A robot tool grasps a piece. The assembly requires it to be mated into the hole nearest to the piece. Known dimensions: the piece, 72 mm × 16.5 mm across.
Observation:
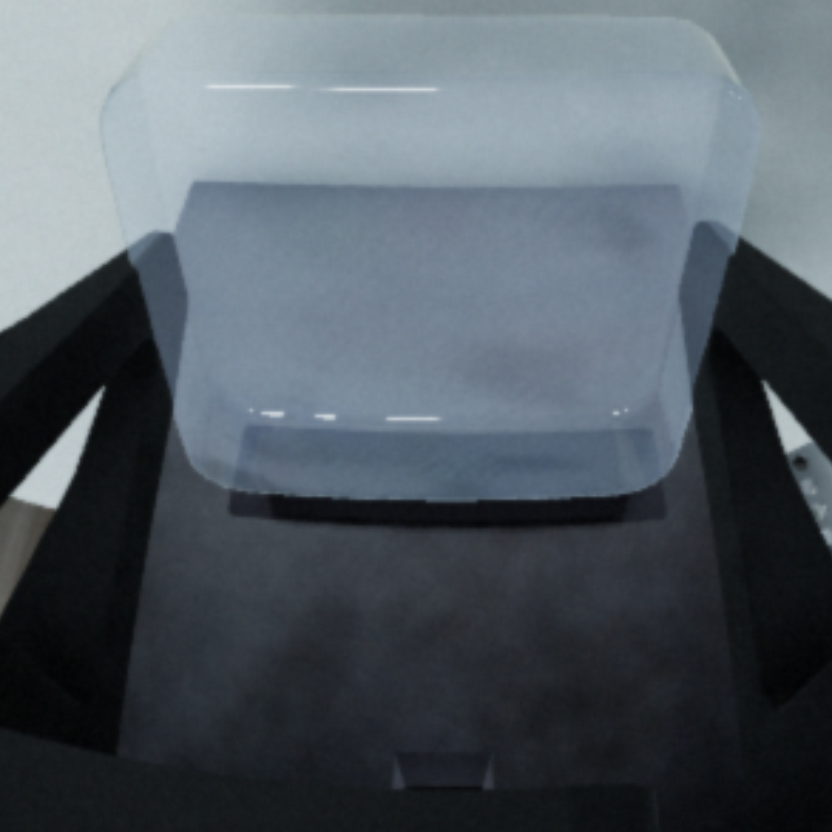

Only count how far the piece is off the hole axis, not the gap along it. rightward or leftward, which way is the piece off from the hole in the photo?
leftward
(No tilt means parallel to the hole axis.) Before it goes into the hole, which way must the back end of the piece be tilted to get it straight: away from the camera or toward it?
The back end must be tilted 6° toward the camera.
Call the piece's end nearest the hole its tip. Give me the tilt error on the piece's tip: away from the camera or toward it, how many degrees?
Toward the camera, 6°
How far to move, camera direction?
6 mm away from the camera.
